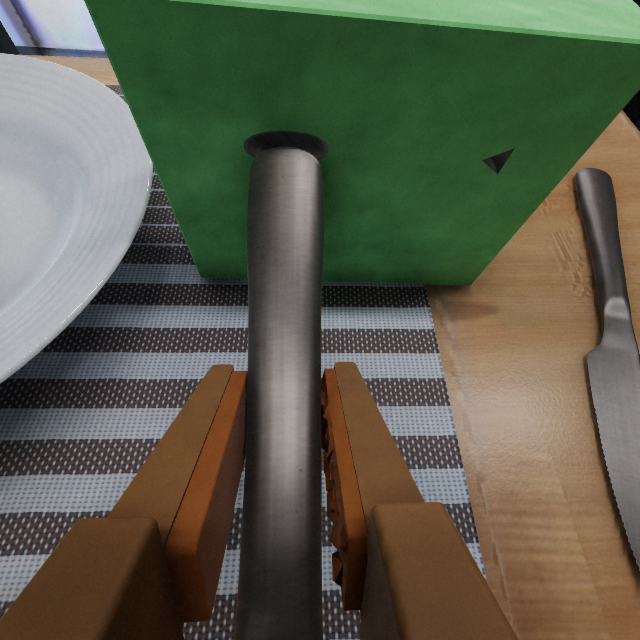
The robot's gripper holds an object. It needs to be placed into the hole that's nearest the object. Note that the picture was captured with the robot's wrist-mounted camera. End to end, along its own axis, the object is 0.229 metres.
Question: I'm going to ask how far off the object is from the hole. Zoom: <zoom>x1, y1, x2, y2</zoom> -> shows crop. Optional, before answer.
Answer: <zoom>80, 120, 430, 470</zoom>
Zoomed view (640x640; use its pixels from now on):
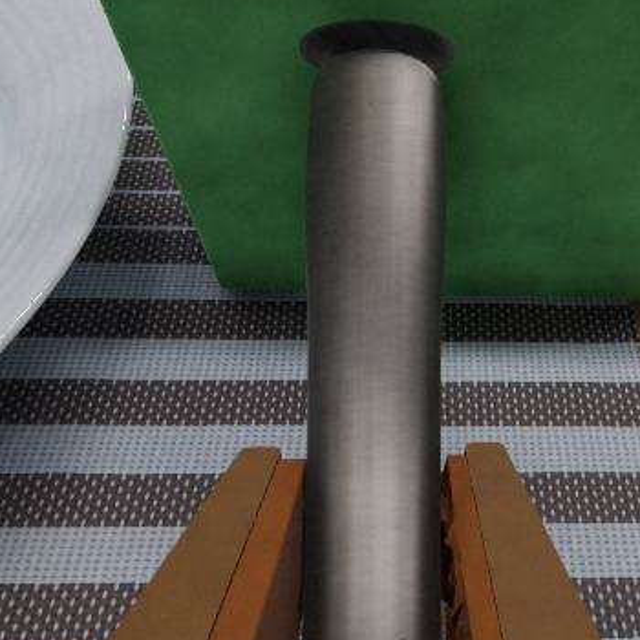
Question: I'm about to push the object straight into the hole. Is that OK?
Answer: Yes. It's lined up and straight, so slide it straight in.
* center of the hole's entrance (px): (377, 51)
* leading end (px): (378, 55)
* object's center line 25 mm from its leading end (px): (375, 171)
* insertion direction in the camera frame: [-0.02, -0.88, 0.47]
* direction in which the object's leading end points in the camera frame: [-0.03, -0.88, 0.47]
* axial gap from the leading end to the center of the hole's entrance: 0.2 cm
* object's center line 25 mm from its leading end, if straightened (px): (372, 172)
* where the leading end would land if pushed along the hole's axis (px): (378, 48)
